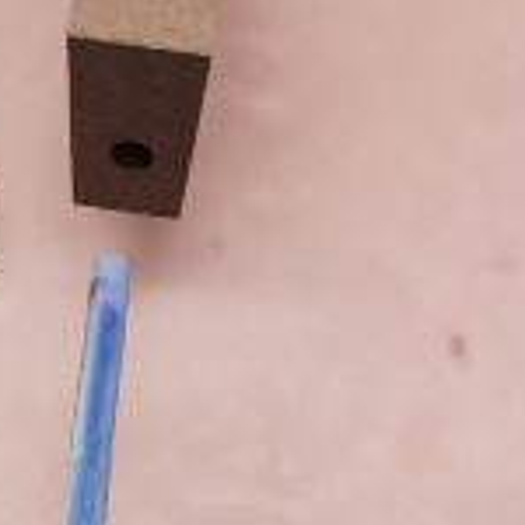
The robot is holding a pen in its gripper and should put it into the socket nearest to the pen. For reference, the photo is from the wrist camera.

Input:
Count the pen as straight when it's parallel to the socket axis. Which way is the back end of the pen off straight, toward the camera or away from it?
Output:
Toward the camera, by 4°.

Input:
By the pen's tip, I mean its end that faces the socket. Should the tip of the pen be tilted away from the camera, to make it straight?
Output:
No

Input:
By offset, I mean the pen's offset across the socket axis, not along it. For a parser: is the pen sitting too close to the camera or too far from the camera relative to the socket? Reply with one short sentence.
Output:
It is too far from the camera.

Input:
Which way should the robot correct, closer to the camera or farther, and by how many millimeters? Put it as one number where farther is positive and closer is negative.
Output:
-3 mm

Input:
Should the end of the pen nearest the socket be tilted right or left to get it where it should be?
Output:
right
